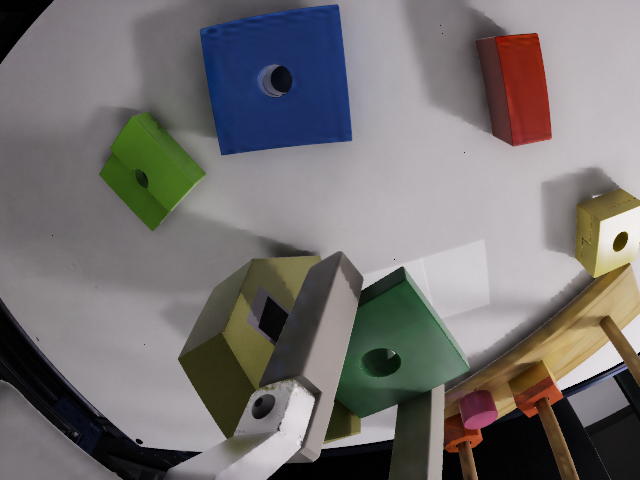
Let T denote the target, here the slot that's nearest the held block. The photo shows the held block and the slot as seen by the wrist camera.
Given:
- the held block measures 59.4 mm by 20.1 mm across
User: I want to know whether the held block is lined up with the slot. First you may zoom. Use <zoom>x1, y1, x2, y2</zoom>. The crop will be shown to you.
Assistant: <zoom>150, 170, 460, 480</zoom>
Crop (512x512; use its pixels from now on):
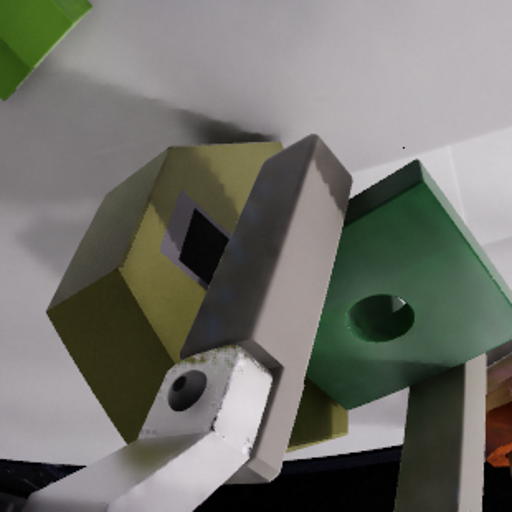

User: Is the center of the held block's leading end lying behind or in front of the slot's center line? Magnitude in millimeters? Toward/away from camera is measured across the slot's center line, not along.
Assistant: behind, 2 mm

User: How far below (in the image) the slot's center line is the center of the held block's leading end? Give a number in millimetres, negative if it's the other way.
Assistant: 14

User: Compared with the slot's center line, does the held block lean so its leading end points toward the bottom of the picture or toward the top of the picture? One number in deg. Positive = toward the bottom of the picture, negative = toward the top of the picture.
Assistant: 0

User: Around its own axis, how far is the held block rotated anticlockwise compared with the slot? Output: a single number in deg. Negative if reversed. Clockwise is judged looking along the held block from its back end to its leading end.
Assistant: -5

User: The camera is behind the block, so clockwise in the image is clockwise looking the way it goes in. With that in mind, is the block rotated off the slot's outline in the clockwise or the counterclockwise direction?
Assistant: It's rotated off in the clockwise direction.

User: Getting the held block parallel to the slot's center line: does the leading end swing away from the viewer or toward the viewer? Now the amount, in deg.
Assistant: away, 1 deg
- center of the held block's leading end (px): (290, 335)
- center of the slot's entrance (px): (260, 296)
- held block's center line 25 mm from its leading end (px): (363, 300)
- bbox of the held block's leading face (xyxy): [214, 247, 348, 411]
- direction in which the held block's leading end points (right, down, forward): [-0.78, 0.53, 0.33]
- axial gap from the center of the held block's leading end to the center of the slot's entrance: 2 mm
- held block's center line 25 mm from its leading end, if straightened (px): (362, 301)
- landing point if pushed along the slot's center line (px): (285, 337)
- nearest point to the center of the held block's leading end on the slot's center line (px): (265, 293)
